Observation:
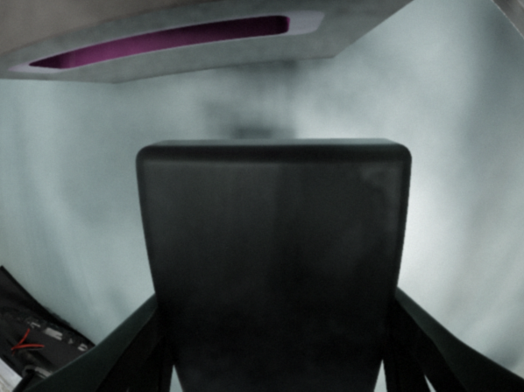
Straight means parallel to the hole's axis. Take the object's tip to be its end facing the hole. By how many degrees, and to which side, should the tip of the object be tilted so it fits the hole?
5° to the left

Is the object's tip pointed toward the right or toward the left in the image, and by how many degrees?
Toward the right, 5°

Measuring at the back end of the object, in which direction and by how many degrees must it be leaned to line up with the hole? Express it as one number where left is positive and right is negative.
-5°

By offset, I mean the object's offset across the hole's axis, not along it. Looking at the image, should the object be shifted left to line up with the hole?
Yes

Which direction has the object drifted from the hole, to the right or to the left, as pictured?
It has drifted to the right.

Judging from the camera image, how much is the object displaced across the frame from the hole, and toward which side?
28.7 mm toward the right
